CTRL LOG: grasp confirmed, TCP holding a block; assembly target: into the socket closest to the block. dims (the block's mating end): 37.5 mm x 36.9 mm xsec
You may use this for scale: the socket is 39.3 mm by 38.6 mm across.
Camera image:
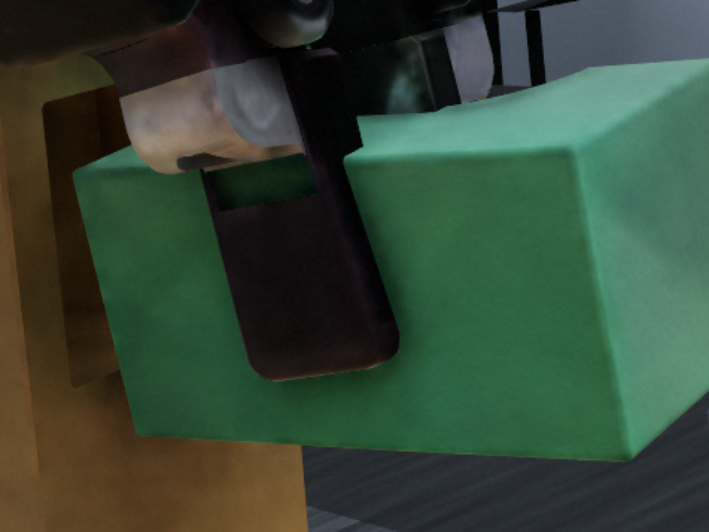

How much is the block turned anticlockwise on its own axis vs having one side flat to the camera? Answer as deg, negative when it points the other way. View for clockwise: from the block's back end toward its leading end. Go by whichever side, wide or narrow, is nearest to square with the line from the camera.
19

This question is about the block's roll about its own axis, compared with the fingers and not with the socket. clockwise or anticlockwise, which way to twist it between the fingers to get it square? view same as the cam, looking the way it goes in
clockwise

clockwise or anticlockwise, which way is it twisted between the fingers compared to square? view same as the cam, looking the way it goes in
anticlockwise

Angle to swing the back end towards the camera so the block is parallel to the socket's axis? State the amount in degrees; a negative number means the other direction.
-3

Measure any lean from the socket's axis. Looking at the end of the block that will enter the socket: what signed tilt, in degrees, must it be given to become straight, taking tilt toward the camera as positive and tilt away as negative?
3°

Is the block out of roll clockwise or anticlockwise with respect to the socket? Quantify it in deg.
Anticlockwise, 6 degrees
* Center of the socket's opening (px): [152, 215]
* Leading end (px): [190, 259]
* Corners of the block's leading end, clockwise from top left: [67, 171], [244, 92], [299, 335], [133, 438]
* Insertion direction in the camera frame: [-0.83, -0.07, 0.55]
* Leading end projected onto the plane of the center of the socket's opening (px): [152, 255]
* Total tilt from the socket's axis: 6 degrees
